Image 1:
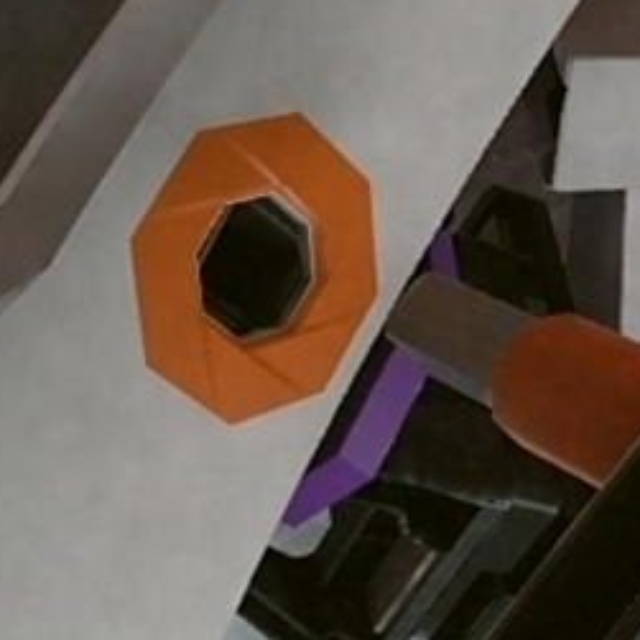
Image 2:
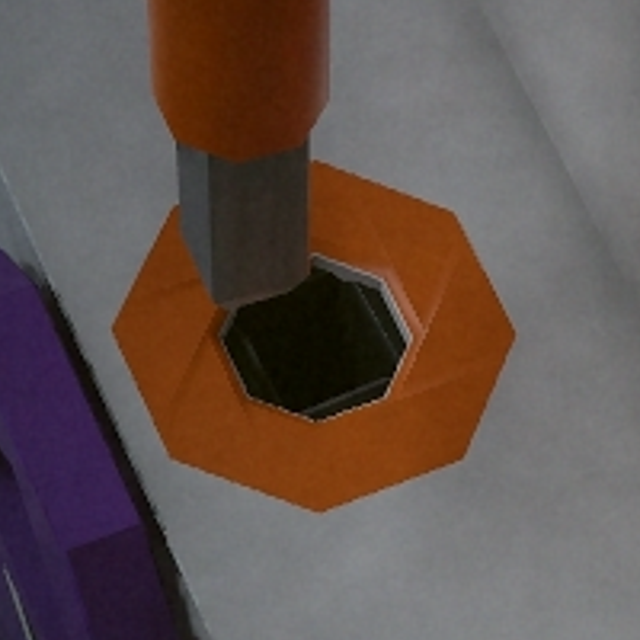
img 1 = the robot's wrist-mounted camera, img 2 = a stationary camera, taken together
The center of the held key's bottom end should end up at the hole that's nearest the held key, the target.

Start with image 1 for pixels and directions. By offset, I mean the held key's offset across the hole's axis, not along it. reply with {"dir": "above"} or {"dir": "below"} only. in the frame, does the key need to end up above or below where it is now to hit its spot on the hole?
{"dir": "above"}

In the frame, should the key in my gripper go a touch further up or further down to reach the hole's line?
up

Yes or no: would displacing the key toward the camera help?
Yes

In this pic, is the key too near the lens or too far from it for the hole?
Too far

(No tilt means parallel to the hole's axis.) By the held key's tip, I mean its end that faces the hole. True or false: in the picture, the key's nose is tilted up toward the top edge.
True

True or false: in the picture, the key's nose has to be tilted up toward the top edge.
False

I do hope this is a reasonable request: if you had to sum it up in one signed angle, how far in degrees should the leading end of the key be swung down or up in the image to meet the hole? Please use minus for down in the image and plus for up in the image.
-8°

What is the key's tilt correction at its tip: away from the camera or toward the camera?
The tip needs 5° toward the camera.

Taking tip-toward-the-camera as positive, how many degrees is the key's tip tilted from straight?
-5 degrees
